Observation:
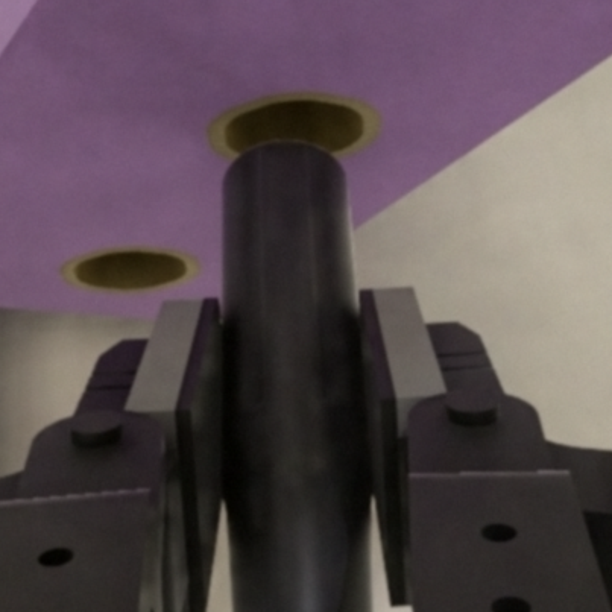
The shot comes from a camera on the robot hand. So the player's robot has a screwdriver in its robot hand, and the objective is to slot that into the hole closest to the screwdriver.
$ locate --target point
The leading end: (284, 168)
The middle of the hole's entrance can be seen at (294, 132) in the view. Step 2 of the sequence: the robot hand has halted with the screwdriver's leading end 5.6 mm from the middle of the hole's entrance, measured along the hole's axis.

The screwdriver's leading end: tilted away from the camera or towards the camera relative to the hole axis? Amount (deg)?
16 deg away

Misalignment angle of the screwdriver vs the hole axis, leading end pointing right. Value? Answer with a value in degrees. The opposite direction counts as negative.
1

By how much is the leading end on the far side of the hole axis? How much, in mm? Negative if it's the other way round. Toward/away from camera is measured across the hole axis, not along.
0.1

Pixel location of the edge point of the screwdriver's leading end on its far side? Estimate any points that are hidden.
(286, 203)

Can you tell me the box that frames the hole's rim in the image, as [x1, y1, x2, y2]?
[224, 100, 364, 161]

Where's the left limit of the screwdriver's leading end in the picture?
(227, 172)

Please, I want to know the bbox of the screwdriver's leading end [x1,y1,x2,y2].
[226, 131, 340, 203]

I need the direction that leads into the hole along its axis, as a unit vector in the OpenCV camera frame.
[-0.08, -0.88, 0.46]

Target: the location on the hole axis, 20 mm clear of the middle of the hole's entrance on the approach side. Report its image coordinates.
(305, 264)

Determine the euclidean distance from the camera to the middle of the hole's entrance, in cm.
18.6 cm

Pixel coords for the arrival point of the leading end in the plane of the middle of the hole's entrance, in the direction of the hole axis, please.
(281, 133)

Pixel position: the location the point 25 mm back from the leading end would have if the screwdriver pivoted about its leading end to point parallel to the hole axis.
(297, 341)
